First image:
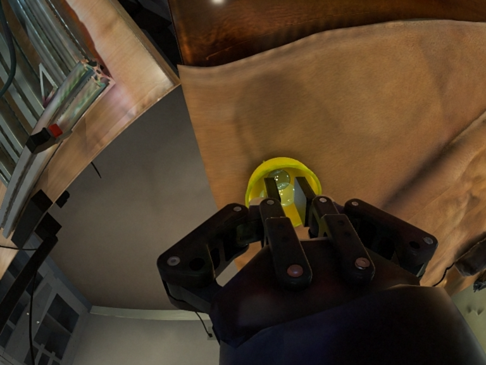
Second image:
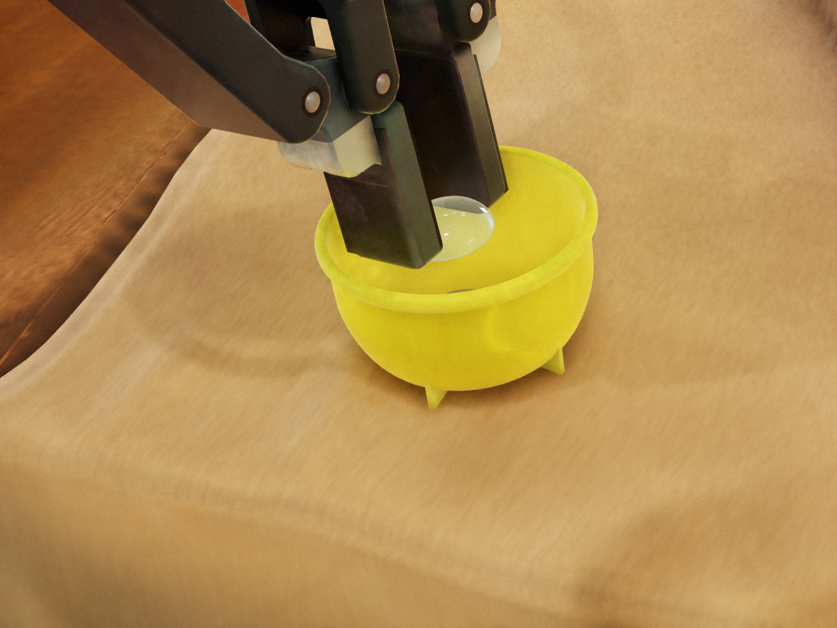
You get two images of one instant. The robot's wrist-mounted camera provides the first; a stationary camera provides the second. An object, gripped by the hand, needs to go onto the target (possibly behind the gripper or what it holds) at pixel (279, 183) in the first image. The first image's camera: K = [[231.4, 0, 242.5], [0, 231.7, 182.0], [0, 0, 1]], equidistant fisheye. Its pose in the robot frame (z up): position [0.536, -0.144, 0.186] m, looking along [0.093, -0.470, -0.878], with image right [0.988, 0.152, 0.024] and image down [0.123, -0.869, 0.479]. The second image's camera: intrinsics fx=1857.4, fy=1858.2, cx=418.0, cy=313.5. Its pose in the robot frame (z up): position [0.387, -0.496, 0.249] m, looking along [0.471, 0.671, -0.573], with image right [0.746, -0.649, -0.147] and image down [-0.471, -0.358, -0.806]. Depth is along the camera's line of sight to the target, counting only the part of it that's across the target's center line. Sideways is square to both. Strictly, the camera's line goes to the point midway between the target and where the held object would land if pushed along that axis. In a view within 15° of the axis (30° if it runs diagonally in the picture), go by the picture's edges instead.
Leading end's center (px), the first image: (283, 193)
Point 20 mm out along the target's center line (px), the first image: (283, 196)
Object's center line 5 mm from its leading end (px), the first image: (284, 196)
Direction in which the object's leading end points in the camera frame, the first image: [-0.01, -0.43, 0.90]
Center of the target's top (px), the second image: (459, 301)
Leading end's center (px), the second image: (449, 240)
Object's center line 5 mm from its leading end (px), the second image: (444, 220)
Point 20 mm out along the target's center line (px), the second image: (446, 224)
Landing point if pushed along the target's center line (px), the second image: (459, 301)
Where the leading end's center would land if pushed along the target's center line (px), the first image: (279, 183)

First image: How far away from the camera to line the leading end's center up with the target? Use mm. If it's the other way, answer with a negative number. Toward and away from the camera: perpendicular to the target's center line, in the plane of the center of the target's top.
0

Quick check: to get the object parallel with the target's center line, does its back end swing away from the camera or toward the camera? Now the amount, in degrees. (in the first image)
Away, 3°

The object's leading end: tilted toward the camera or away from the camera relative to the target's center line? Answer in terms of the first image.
Away
